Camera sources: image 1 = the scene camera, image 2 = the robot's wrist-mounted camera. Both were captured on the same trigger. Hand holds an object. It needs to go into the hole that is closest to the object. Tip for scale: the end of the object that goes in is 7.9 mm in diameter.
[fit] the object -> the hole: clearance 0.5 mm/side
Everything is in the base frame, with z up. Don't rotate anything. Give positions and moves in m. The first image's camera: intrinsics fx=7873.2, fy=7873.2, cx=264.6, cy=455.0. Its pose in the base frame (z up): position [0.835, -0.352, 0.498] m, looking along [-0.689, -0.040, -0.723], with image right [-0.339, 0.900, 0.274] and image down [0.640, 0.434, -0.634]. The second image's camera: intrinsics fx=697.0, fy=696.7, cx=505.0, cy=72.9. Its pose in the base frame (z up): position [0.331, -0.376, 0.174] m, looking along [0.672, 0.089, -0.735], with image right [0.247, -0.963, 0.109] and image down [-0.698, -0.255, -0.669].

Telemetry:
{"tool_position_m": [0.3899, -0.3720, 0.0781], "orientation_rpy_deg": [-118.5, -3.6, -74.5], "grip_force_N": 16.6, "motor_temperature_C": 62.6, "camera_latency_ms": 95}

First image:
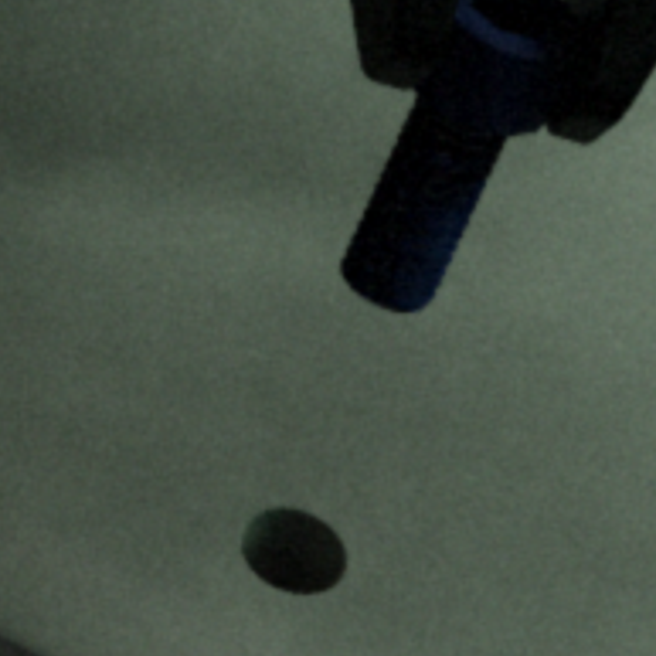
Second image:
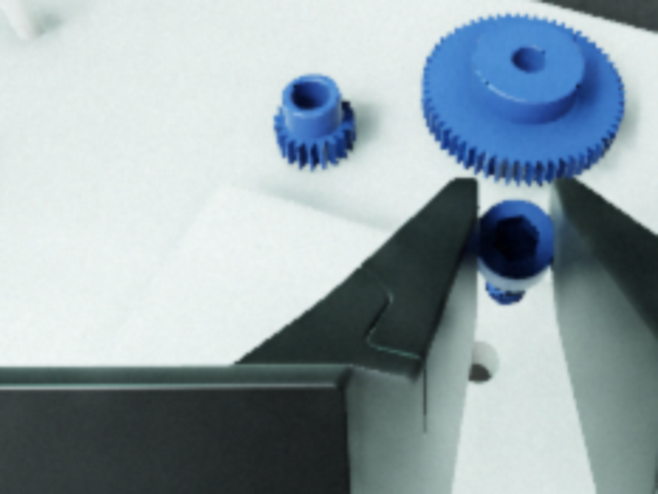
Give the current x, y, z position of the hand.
[0.3899, -0.3720, 0.0781]
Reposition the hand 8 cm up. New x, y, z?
[0.3899, -0.3720, 0.1581]
